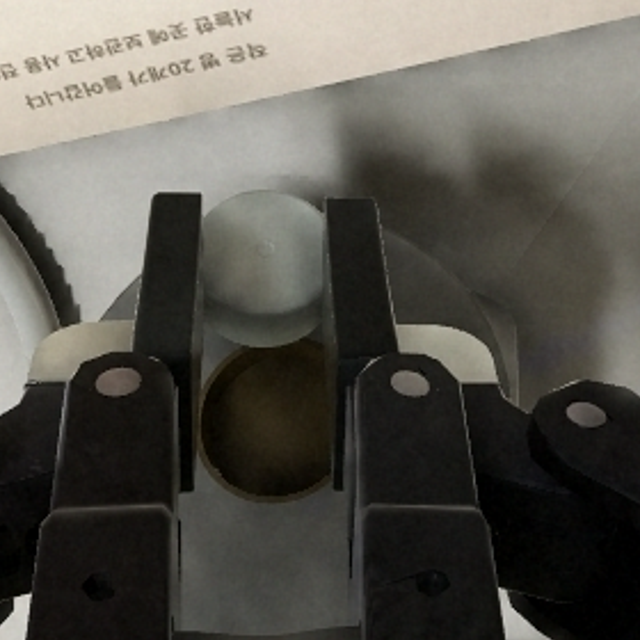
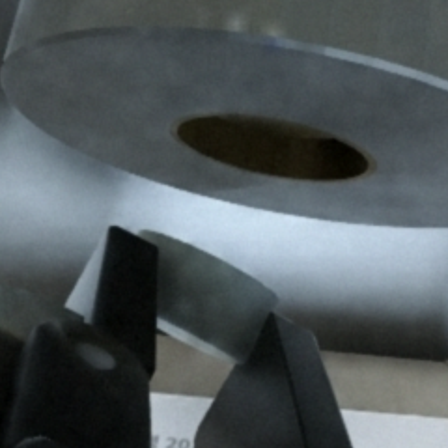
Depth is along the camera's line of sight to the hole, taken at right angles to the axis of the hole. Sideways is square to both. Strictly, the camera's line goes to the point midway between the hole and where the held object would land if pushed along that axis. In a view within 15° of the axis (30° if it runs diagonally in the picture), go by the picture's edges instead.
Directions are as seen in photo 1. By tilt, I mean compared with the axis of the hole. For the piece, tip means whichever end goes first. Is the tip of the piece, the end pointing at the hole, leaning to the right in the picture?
No
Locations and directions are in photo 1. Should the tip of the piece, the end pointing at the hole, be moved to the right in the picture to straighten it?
Yes
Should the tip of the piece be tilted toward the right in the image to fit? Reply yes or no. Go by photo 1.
yes
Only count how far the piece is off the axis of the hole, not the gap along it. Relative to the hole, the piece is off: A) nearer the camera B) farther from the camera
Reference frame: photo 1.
B
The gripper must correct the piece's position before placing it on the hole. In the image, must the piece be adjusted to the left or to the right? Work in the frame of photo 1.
To the left
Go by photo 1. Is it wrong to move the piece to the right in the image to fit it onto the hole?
Yes
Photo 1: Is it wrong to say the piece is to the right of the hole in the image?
No
